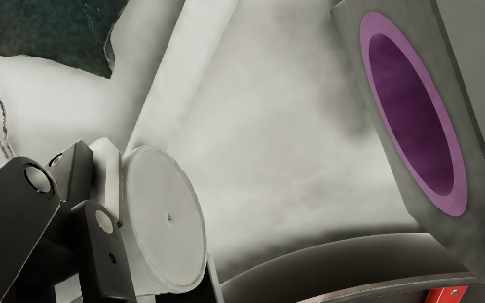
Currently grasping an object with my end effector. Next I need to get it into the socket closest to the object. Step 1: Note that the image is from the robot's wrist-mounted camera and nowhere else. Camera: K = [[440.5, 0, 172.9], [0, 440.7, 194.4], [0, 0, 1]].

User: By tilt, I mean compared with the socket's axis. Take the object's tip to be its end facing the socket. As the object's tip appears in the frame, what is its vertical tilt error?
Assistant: Tip tilted down
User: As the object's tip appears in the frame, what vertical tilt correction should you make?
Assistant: Tip tilted up
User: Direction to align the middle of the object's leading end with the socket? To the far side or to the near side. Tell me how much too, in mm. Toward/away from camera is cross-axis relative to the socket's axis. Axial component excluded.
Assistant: Far side, 5 mm
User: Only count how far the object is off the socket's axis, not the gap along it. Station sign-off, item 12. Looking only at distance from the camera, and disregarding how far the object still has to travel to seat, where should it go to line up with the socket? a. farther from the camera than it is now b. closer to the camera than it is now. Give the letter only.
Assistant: a
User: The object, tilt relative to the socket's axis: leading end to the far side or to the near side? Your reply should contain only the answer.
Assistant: Near side
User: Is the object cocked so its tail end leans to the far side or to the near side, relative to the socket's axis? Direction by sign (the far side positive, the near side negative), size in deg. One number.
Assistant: 11
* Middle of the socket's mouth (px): (406, 115)
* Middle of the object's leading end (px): (172, 216)
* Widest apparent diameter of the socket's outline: 177 px
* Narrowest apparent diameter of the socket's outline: 48 px
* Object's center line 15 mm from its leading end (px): (132, 228)
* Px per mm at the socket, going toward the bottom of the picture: 3.7
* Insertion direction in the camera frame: [0.88, -0.38, -0.27]
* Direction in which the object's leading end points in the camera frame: [0.85, -0.28, -0.45]
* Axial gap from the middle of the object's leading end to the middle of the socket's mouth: 71 mm
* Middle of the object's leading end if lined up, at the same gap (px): (176, 212)
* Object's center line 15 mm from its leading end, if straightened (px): (130, 233)
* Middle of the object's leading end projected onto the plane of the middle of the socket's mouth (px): (412, 115)
